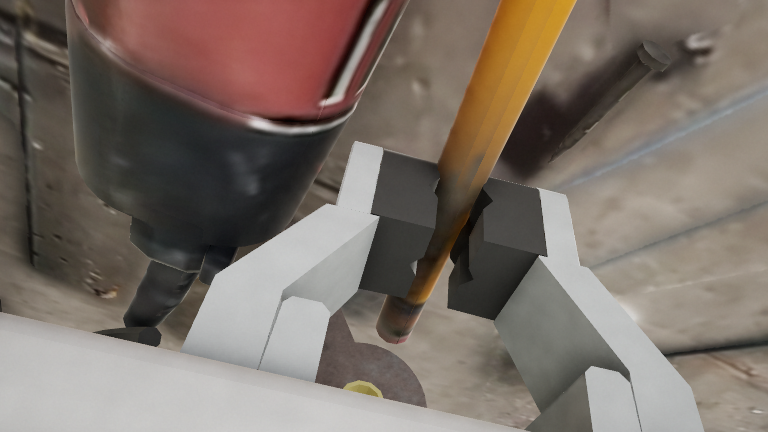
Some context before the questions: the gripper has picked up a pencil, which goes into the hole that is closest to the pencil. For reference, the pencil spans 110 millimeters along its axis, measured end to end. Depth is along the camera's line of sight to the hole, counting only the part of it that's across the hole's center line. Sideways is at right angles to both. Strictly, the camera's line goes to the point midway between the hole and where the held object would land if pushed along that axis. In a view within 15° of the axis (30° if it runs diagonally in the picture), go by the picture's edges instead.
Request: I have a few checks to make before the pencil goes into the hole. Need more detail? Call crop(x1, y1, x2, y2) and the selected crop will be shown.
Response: crop(240, 202, 470, 432)
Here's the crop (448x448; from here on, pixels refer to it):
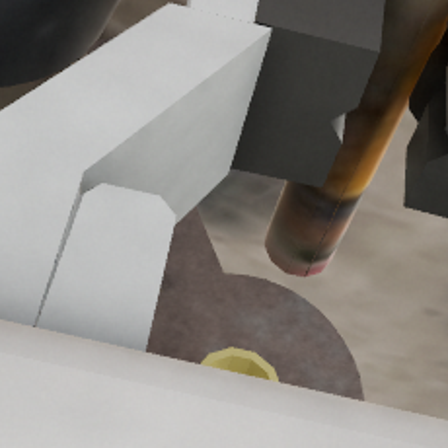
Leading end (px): (295, 253)
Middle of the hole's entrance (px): (236, 393)
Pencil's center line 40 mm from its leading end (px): (390, 35)
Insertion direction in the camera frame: [-0.20, 0.66, 0.73]
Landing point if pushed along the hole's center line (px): (248, 366)

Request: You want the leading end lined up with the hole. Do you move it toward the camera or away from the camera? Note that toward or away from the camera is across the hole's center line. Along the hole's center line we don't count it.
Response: Toward

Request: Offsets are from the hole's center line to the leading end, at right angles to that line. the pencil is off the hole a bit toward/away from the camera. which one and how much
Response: away, 4.4 mm

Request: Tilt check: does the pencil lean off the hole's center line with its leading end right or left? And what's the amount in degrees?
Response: Left, 1°

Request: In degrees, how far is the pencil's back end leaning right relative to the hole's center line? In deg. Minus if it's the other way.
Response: +1

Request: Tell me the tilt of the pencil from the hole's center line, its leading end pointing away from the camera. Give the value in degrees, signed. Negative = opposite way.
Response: 0
